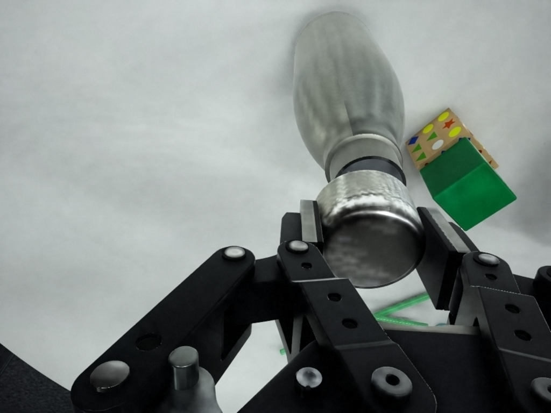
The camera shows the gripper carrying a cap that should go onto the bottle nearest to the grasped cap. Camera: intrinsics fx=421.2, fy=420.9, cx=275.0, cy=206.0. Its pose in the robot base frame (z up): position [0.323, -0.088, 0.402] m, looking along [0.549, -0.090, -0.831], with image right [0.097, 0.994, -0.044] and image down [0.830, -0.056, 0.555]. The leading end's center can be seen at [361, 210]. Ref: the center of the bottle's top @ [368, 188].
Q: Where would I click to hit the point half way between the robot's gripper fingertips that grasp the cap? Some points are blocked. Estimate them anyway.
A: [360, 225]

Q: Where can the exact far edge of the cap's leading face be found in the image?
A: [370, 246]

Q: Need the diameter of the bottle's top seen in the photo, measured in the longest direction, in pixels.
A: 75

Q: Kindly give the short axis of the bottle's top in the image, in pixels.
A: 61

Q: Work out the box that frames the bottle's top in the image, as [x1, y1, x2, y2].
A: [332, 156, 406, 218]

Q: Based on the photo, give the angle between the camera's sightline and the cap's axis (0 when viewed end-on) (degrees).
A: 36.3

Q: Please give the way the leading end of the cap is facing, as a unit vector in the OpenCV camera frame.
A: [0.04, -0.57, 0.82]

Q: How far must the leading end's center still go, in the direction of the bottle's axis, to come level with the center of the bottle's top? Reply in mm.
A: 18.6 mm

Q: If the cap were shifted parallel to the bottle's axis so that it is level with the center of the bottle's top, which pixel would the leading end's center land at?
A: [356, 186]

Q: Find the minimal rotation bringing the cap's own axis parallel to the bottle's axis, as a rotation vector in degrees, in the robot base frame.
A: [0, -1, 0]

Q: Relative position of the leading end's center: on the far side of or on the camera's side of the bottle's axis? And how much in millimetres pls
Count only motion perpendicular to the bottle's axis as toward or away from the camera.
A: 2.6 mm to the camera's side

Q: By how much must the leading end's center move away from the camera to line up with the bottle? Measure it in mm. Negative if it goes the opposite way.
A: 2.6

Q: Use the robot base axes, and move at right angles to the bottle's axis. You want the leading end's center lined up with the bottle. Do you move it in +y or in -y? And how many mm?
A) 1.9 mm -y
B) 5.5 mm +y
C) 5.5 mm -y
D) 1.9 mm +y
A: B

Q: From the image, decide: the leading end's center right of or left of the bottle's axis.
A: Left

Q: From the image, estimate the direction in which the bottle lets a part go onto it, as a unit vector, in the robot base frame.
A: [0.00, 0.00, -1.00]

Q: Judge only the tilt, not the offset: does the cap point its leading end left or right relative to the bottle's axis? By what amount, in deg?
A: 0.2° right
